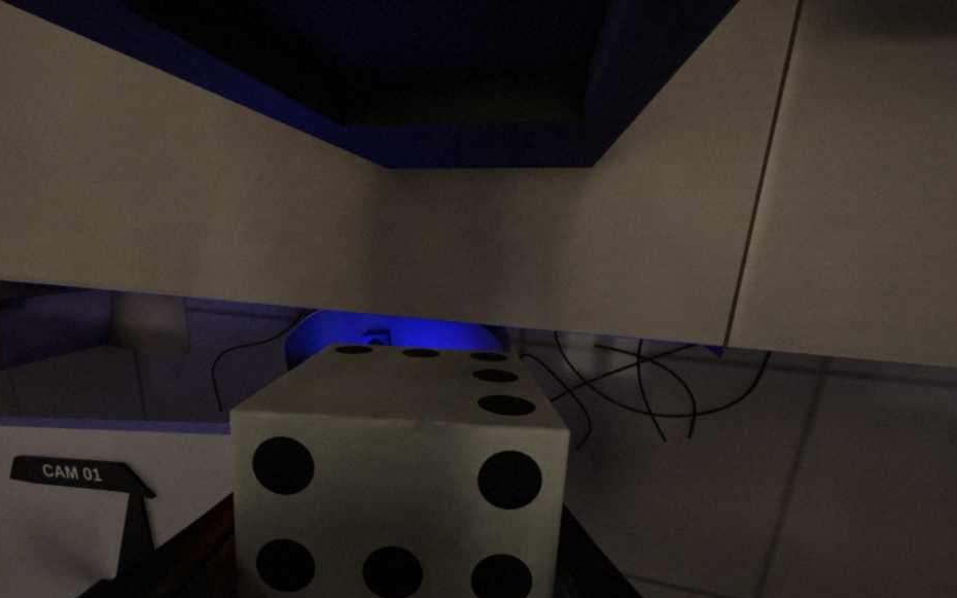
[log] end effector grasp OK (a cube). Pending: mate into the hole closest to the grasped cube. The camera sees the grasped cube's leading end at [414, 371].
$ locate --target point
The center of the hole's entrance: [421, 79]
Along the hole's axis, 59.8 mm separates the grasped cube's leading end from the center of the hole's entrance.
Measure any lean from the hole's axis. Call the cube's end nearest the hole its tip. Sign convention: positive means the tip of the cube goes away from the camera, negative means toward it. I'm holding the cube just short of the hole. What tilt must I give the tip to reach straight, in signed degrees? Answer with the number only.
-4.5
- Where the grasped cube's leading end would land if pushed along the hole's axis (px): [418, 90]
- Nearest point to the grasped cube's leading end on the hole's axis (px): [416, 380]
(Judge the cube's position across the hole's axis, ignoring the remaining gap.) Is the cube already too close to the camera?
No
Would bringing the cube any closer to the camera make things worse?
No
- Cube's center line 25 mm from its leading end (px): [410, 468]
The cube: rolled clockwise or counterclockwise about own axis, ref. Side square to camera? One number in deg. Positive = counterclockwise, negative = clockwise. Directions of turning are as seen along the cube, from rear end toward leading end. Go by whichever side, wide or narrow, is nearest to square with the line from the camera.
+5.1
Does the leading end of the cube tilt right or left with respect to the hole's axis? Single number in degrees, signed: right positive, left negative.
+1.1
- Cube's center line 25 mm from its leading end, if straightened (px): [412, 464]
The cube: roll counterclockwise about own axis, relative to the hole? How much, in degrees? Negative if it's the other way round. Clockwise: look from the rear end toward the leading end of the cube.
-11.0
